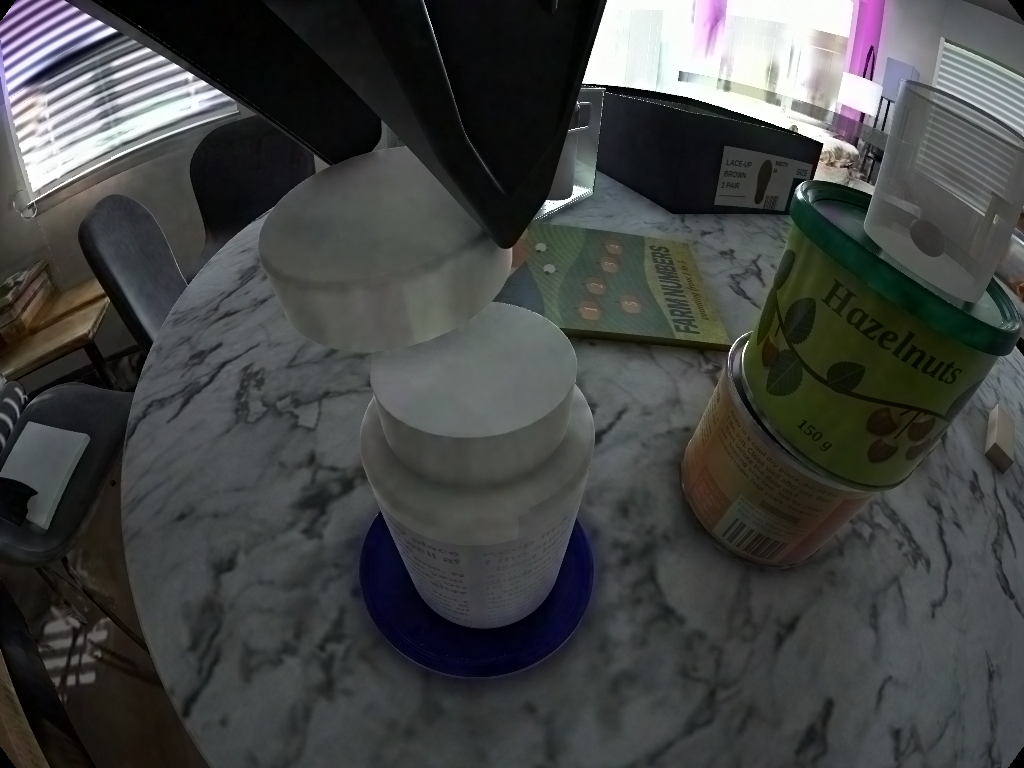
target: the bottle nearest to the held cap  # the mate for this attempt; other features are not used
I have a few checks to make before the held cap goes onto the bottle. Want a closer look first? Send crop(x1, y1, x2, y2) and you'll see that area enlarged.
crop(230, 40, 680, 490)
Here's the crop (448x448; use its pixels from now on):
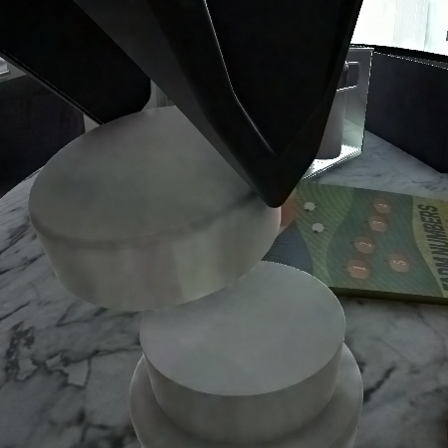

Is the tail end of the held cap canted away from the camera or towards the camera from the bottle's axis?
Towards

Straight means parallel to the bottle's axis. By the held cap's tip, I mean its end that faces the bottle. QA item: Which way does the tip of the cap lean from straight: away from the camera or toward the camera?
The tip leans 11° away from the camera.

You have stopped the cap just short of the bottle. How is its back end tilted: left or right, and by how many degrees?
Left, 3°

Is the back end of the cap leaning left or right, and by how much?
Left, 3°

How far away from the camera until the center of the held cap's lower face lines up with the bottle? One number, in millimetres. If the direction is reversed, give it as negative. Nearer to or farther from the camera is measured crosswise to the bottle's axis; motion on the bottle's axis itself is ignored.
-14.2
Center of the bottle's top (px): (242, 315)
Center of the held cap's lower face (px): (163, 221)
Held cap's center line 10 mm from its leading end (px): (153, 180)
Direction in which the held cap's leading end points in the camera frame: [-0.01, 0.57, 0.82]
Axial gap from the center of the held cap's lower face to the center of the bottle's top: 14.6 mm
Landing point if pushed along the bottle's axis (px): (172, 281)
